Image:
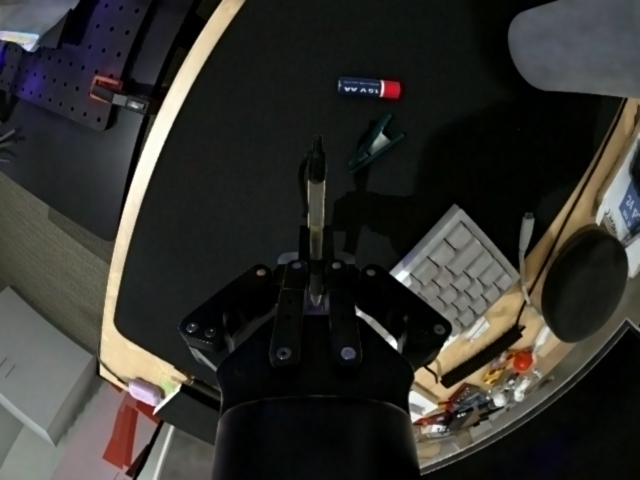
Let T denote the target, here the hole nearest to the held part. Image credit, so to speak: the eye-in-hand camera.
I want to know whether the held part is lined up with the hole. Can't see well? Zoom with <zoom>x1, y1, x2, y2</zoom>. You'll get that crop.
<zoom>260, 250, 360, 350</zoom>
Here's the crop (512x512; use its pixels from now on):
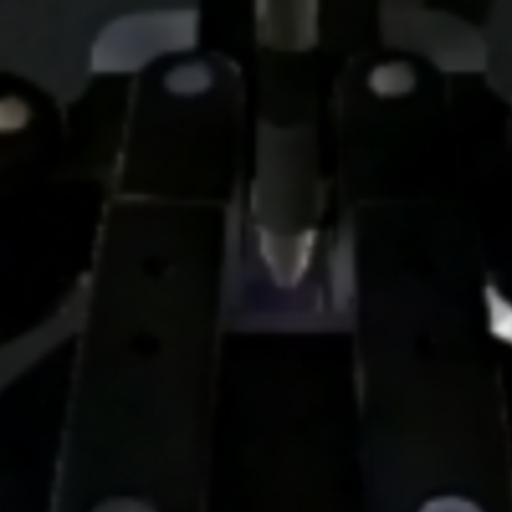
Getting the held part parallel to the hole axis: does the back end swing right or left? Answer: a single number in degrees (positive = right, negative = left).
+0.6
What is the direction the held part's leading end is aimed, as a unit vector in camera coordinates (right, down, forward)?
[-0.01, 0.79, 0.62]
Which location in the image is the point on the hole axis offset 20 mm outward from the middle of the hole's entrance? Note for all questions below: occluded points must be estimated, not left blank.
(266, 197)
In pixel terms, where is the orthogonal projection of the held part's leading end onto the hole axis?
(266, 289)
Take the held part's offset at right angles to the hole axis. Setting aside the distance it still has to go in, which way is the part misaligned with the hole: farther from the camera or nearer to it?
Farther
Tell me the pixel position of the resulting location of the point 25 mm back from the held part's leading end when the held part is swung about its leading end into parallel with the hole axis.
(287, 153)
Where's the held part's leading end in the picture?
(286, 279)
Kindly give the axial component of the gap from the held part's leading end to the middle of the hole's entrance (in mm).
1 mm
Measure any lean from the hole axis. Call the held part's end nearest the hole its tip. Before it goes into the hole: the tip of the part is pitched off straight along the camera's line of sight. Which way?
Away from the lens
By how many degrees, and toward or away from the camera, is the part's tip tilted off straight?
13.2 degrees, away from the camera.
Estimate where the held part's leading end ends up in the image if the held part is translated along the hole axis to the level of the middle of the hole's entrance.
(286, 286)
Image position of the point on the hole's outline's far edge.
(266, 277)
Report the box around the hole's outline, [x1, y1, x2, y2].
[235, 277, 297, 316]
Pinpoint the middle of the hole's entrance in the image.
(266, 296)
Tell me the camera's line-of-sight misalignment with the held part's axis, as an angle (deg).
39.0 degrees
